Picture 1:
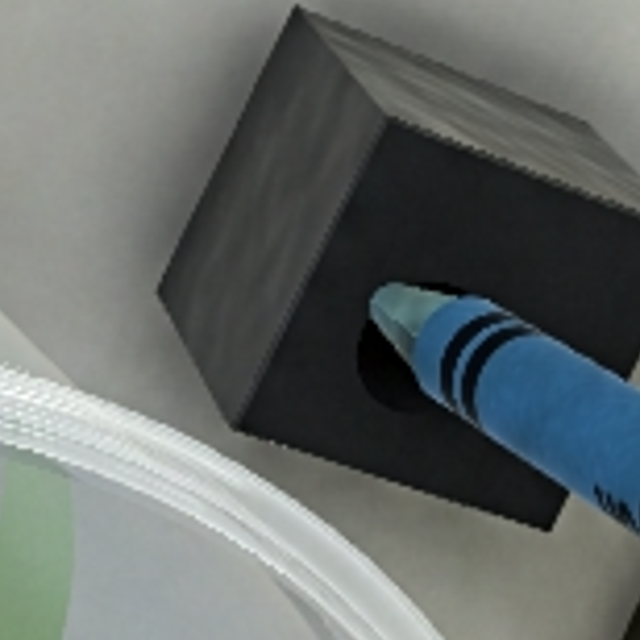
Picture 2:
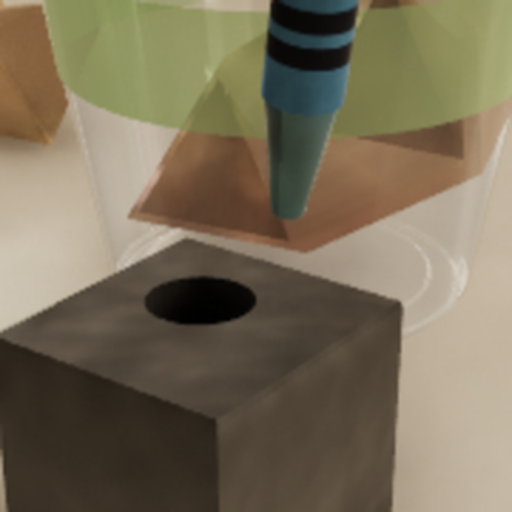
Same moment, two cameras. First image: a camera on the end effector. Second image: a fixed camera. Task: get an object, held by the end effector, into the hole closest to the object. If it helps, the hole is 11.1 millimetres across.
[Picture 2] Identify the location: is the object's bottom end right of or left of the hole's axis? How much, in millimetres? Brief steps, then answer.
Leading end at (287, 213), hole at (200, 300)
Gap along the axis ≈ 7.5 mm
Pushed straight in, it lands at (286, 283)
Its miss has a component of 86.4 px right
Scale that way ≈ 9.97 px/mm
Offset = 86.4 / 9.97 = 8.7 mm
Final answer: Right, 8.7 mm

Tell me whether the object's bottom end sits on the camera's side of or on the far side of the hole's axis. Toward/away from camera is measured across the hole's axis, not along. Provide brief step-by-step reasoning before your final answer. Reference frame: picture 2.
Picture 2: leading end at (287, 213), hole at (200, 300)
Picture 1: leading end at (388, 304), hole at (424, 348)
Let g be the gap along the axis, d the offset away from picture 2's camera, and s the offset to the right in picture 2
s ≈ 8.7 mm
In picture 2 it looks 8.3 mm out along the axis: 0.9 g + 0.43 d - 0.01 s = 8.3
In picture 1 it looks -0.3 mm across the axis (right is positive): -0.93 d + 0.37 s = -0.3
Solving: g = 7.5 mm, d = 3.8 mm
Final answer: Far side

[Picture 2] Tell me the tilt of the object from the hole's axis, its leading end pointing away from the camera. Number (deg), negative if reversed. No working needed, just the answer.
9

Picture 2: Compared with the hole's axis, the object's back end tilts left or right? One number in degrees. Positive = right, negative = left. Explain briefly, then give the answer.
Leading end at (287, 213)
20 mm back along its center line: (312, 21)
If it were straight, that would be at (289, 8)
The difference has a component of 21.8 px right
At about 11.03 px/mm, that's 21.8 / 11.03 = 2.0 mm
Its back end leans asin(2.0 / 20) = 6° that way, so its leading end points left
Final answer: 6
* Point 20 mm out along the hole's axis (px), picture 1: (507, 463)
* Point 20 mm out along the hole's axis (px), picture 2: (195, 103)
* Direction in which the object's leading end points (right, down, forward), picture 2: [-0.08, 0.76, 0.65]
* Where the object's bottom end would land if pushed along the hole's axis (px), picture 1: (360, 264)

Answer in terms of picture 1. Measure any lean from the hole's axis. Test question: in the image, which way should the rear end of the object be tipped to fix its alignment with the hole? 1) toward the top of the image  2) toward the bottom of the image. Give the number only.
2

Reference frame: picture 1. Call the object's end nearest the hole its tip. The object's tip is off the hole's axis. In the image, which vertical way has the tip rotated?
Down
